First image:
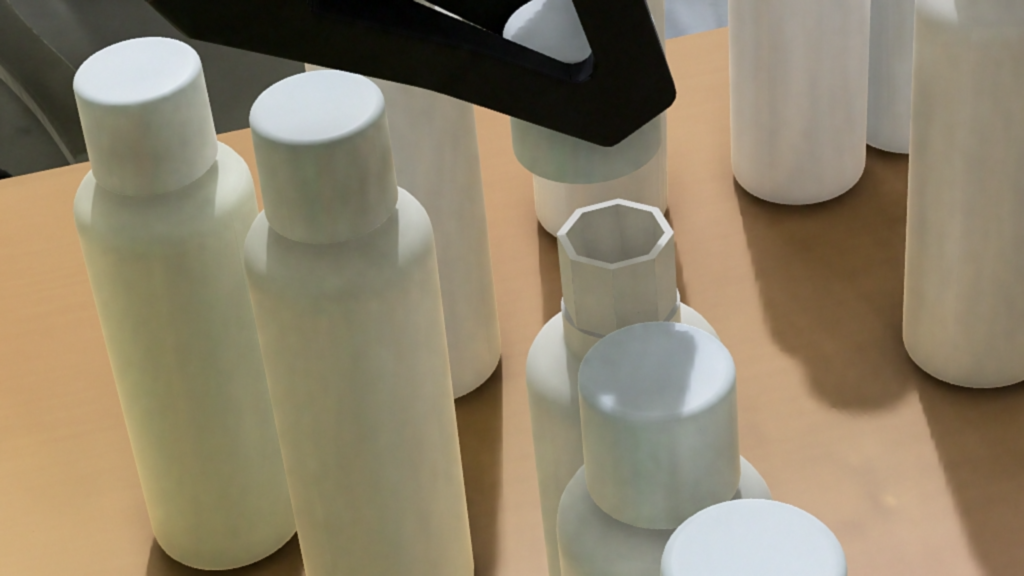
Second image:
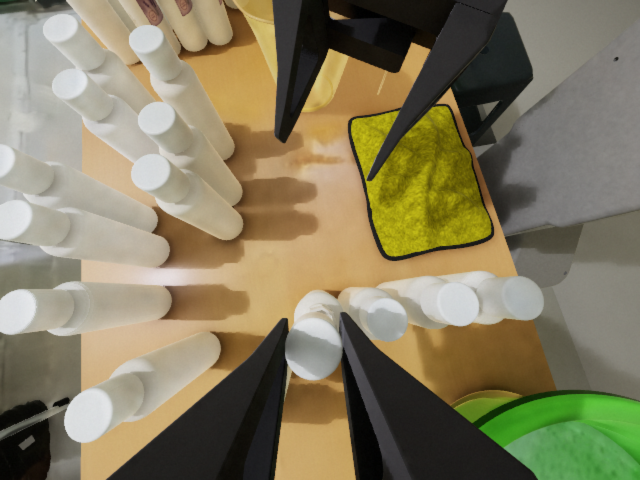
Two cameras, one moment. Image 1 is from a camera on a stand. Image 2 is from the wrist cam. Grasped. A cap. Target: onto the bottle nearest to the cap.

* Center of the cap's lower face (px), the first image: x=587, y=142
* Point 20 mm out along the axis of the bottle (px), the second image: x=320, y=331
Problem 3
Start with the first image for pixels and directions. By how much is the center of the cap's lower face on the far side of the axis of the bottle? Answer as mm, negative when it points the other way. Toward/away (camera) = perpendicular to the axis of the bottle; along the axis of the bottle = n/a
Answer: 3.2
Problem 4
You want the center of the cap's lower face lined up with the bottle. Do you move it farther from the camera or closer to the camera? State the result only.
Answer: Closer
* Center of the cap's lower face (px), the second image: x=314, y=337
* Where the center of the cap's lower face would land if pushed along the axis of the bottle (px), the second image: x=314, y=330
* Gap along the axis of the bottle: 17.1 mm
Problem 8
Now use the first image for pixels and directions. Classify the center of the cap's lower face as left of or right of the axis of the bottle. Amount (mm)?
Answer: Left, 3.5 mm
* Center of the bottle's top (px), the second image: x=320, y=324
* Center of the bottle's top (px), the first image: x=615, y=233
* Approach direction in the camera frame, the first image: [0.09, 0.78, 0.62]
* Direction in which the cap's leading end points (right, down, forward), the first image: [0.09, 0.78, 0.62]
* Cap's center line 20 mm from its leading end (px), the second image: x=313, y=347
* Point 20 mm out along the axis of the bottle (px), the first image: x=607, y=136
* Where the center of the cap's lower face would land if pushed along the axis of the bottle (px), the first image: x=594, y=223
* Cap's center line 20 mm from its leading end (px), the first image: x=579, y=39
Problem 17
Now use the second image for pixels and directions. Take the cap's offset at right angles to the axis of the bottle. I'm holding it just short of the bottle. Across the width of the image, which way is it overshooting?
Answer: To the left.
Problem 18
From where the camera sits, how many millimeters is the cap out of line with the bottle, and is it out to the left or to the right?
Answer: 3.3 mm, to the left
